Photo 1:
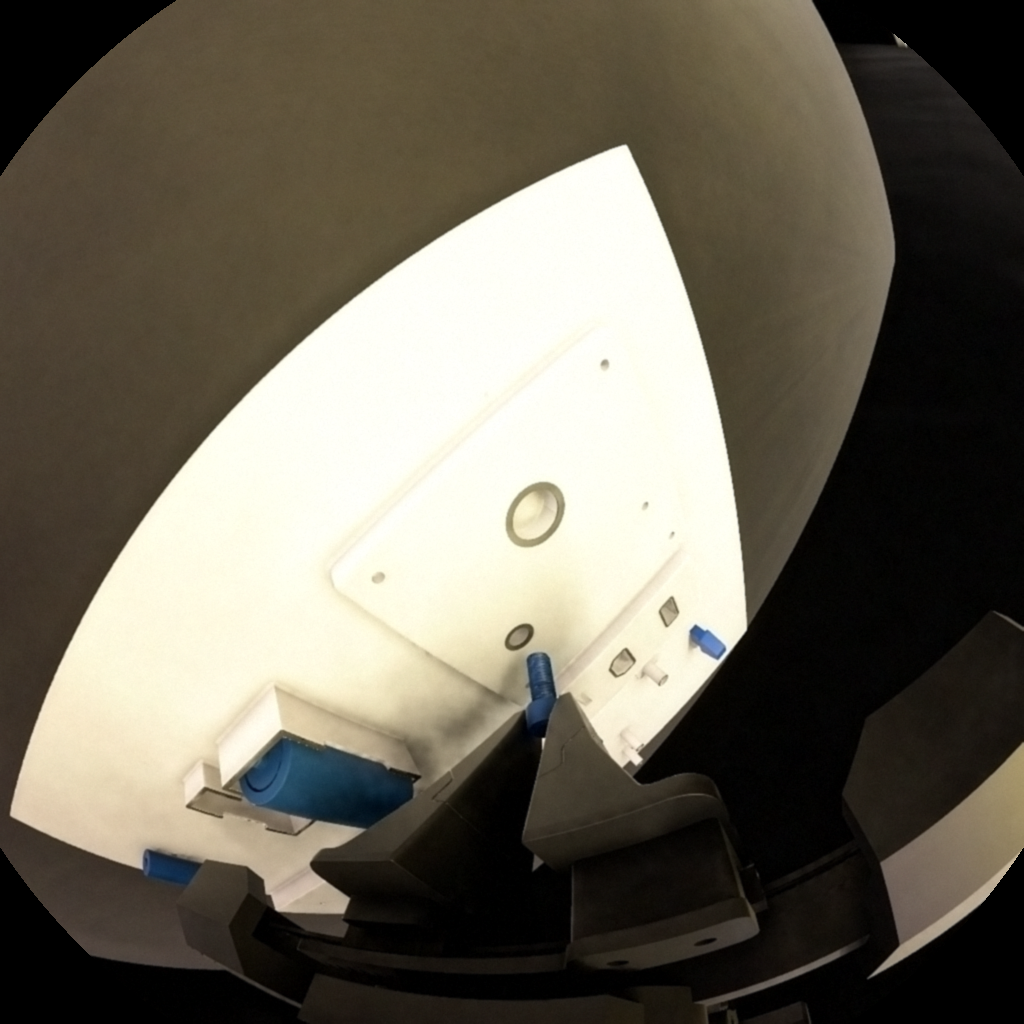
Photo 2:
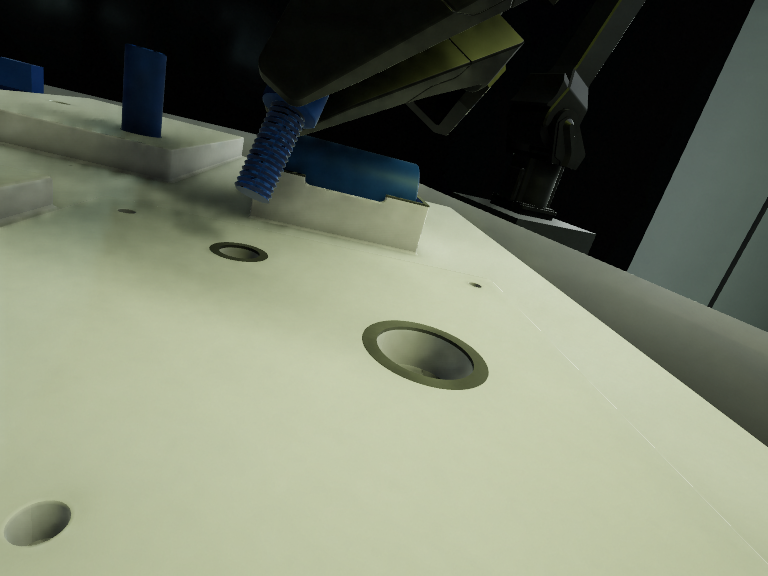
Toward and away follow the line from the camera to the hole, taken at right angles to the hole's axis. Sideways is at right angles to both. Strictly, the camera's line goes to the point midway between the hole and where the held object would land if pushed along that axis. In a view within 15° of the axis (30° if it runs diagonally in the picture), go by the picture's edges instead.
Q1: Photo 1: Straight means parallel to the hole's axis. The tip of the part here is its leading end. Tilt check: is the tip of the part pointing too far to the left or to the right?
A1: right
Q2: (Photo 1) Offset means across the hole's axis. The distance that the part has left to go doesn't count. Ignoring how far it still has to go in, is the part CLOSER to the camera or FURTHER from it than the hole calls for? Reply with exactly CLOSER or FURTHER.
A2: CLOSER
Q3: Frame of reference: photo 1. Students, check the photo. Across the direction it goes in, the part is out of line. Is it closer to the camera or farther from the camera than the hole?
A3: Closer
